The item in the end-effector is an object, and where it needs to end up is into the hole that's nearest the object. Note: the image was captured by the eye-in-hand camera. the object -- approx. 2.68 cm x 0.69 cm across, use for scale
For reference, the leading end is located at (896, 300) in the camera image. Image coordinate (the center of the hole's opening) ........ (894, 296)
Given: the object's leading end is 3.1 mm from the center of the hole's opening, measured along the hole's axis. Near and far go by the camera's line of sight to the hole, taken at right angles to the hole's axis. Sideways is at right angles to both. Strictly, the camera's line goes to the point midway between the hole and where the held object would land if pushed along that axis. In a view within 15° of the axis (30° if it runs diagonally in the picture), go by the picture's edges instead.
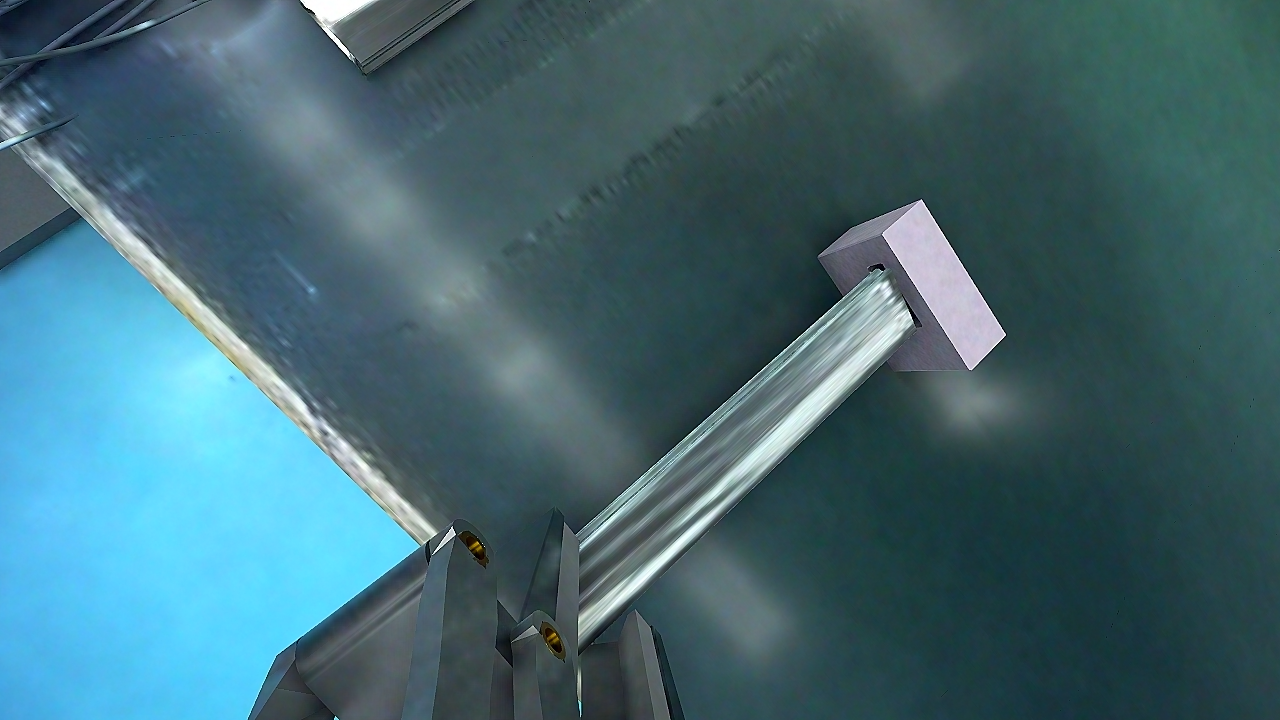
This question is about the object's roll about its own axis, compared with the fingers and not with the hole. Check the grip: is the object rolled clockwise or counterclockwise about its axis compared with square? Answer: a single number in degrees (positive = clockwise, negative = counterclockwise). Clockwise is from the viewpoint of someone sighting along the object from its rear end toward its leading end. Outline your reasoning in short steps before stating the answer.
Across its leading end, its midline runs from (882, 268) to (909, 331)
Square in the fingers, that would run from (875, 269) to (916, 331)
So it's rolled about 13° clockwise
Answer: 13

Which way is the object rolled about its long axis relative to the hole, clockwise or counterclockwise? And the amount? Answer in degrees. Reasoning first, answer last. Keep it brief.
Across its leading end, its midline runs from (882, 268) to (909, 331)
Matched to the hole, that would run from (876, 269) to (916, 331)
So it's rolled about 12° clockwise
Answer: 12° clockwise

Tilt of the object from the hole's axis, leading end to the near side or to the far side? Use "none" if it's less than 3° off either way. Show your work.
If it were straight, the object would be seen about 53° from end-on
It's seen about 52° from end-on
Its rear end leans 53 - 52 = 1° to the near side, so its leading end points to the far side
Answer: none

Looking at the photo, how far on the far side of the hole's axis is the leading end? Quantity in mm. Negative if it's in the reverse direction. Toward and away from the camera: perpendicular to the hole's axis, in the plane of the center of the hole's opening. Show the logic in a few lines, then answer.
Leading end at (896, 300), hole at (894, 296)
Gap along the axis ≈ 3.1 mm
Pushed straight in, it lands at (901, 295)
Its miss has a component of 6.2 px to the near side
Scale that way ≈ 1.84 px/mm
Offset = 6.2 / 1.84 = 3.4 mm
Answer: -3.4

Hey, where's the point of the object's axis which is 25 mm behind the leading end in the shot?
(849, 343)

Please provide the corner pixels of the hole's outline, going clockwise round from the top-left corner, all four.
(866, 267), (881, 262), (923, 326), (906, 328)

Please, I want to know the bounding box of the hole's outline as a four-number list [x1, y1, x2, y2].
[866, 262, 923, 328]

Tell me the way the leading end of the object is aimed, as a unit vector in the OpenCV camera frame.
[0.75, -0.61, 0.25]
